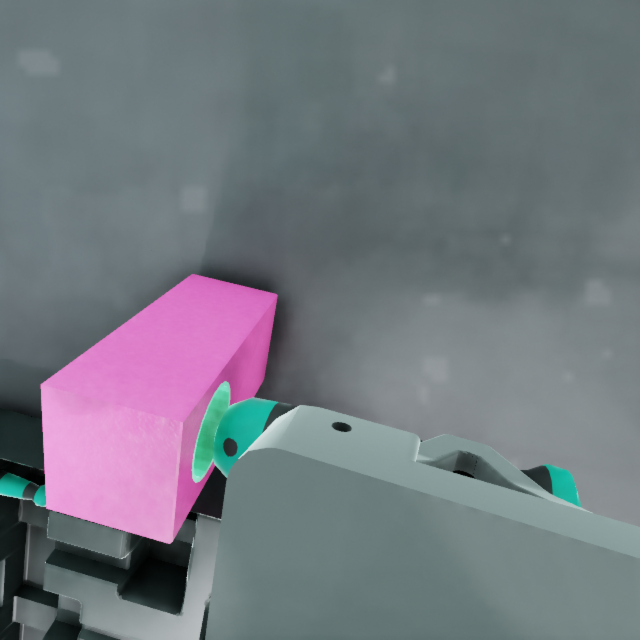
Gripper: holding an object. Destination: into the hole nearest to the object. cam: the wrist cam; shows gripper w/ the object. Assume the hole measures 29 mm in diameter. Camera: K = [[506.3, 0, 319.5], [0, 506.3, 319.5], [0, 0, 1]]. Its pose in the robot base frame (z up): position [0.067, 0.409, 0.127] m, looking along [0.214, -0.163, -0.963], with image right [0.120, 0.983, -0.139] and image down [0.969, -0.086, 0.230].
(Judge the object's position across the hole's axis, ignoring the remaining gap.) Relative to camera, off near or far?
Far
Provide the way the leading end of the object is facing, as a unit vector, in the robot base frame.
[-0.26, -0.96, -0.08]
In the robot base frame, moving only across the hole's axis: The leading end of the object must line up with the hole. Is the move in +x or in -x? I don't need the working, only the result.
-x
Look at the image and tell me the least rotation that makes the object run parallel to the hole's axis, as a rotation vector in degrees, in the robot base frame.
[-4, 2, -4]
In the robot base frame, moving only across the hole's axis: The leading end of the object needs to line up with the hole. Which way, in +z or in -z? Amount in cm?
0.21 cm +z
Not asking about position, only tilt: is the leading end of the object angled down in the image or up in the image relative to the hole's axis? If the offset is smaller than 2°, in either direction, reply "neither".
neither
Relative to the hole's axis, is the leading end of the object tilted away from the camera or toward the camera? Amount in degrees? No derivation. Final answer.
5.8° away
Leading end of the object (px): (220, 433)
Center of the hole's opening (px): (212, 430)
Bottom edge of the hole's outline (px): (198, 478)
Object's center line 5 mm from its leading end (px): (235, 437)
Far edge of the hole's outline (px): (222, 433)
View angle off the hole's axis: 76.8°
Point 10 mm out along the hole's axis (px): (243, 439)
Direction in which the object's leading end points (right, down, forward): [-0.97, -0.19, 0.18]
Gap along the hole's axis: 0.21 cm
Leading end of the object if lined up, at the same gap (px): (218, 432)
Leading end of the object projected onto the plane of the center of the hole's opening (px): (214, 431)
